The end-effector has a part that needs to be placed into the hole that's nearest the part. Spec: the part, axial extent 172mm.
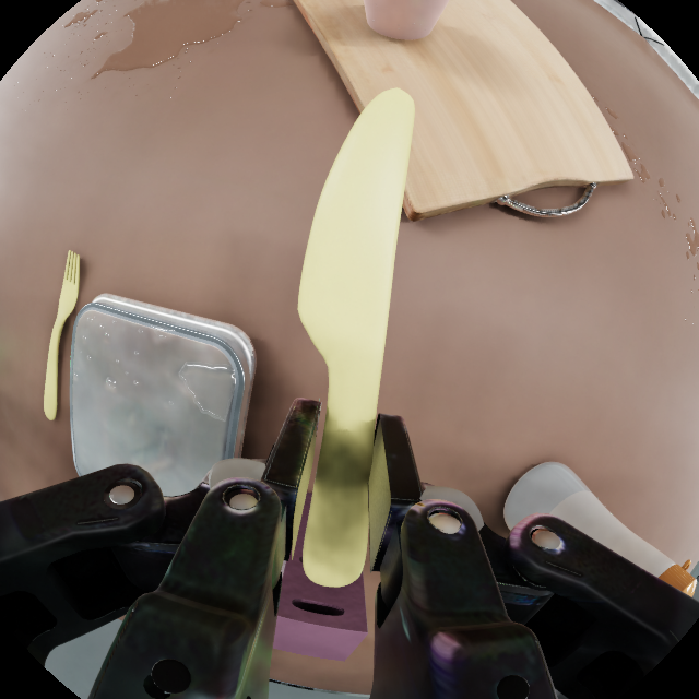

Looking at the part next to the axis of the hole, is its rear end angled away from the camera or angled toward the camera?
Toward
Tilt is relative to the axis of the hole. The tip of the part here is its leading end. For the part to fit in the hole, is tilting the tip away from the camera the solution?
No
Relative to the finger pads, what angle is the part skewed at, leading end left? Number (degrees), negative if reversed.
-1.2
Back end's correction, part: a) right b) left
a
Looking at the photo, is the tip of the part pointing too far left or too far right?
It's pointing too far right.
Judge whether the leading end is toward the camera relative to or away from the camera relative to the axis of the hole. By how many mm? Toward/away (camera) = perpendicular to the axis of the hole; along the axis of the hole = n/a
0.3 mm toward
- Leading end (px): (330, 584)
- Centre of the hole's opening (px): (318, 607)
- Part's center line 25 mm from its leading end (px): (335, 549)
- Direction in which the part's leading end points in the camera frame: [-0.11, 0.97, 0.21]
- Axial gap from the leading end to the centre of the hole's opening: 18.9 mm
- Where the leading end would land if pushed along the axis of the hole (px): (318, 607)
